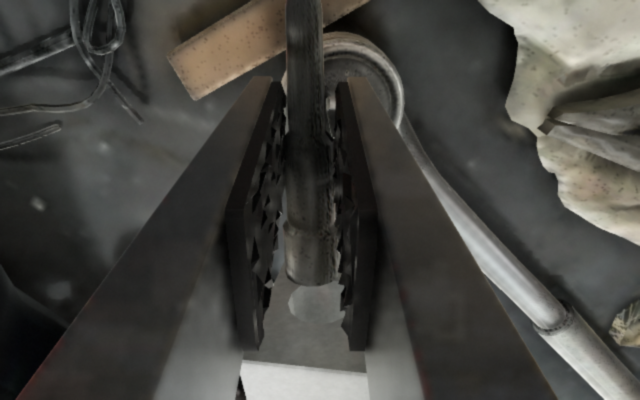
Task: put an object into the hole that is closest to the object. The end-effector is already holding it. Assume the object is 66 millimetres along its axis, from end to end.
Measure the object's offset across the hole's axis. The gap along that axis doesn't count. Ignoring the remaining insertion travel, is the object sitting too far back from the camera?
No.
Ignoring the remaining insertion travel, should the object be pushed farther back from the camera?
Yes.
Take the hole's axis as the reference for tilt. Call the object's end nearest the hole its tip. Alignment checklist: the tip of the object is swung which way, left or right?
left
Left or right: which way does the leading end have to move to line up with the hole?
Right
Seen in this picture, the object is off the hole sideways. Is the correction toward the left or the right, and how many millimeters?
Toward the right, 1.8 mm
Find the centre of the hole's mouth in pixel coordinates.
(322, 300)
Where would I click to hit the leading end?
(312, 270)
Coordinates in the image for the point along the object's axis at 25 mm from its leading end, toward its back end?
(309, 180)
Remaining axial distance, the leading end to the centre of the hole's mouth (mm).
14.2 mm
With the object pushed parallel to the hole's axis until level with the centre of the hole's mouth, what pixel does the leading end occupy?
(317, 313)
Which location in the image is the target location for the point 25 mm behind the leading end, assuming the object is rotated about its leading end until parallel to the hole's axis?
(301, 181)
